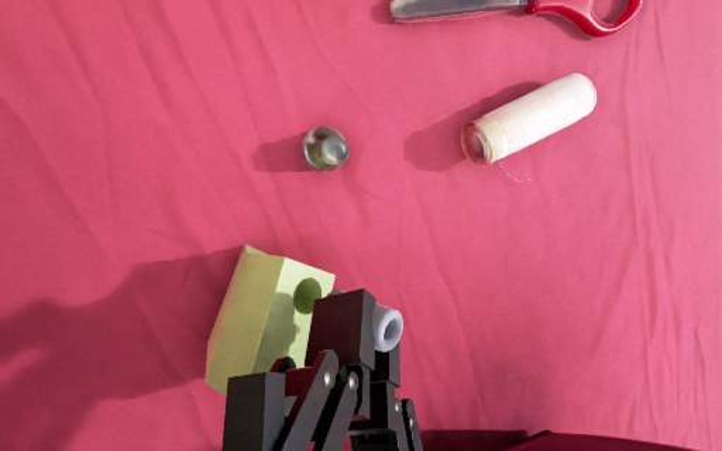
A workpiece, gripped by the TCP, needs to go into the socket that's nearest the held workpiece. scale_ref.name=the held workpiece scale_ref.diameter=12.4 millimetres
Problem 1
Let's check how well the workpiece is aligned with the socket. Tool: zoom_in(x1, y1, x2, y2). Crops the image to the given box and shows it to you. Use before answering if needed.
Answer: zoom_in(280, 200, 460, 380)
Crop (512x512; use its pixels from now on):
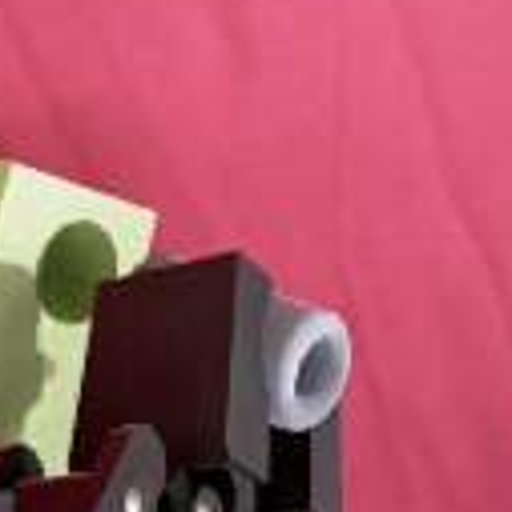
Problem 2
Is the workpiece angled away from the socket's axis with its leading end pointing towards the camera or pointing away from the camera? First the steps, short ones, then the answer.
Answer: If it were straight, the workpiece would be seen about 44° from end-on
It's seen about 48° from end-on
Its rear end leans 48 - 44 = 4° away from the camera, so its leading end points towards the camera
So: Towards
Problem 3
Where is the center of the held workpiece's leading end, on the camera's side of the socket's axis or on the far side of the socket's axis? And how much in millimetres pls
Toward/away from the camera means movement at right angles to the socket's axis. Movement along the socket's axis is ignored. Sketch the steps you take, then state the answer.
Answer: Leading end at [149, 303], socket at [78, 272]
Gap along the axis ≈ 16.5 mm
Pushed straight in, it lands at [60, 283]
Its miss has a component of 14.5 px towards the camera
Scale that way ≈ 6.06 px/mm
Offset = 14.5 / 6.06 = 2.4 mm
So: 2.4 mm to the camera's side
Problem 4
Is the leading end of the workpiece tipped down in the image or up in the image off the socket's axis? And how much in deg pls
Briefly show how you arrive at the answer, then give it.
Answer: Leading end at [149, 303]
20 mm back along its center line: [281, 358]
If it were straight, that would be at [281, 332]
The difference has a component of 25.4 px down in the image
At about 9.88 px/mm, that's 25.4 / 9.88 = 2.6 mm
Its rear end leans asin(2.6 / 20) = 7° that way, so its leading end points up in the image
So: 7° up
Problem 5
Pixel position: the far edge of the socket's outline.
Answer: [116, 280]
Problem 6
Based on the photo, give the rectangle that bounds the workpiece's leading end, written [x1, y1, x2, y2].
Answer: [109, 251, 186, 354]
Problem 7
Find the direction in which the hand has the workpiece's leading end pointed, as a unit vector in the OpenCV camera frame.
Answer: [-0.73, -0.14, 0.67]
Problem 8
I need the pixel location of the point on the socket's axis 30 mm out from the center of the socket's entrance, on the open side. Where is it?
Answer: [252, 308]
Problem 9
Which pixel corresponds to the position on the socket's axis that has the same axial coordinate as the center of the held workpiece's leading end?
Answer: [167, 290]
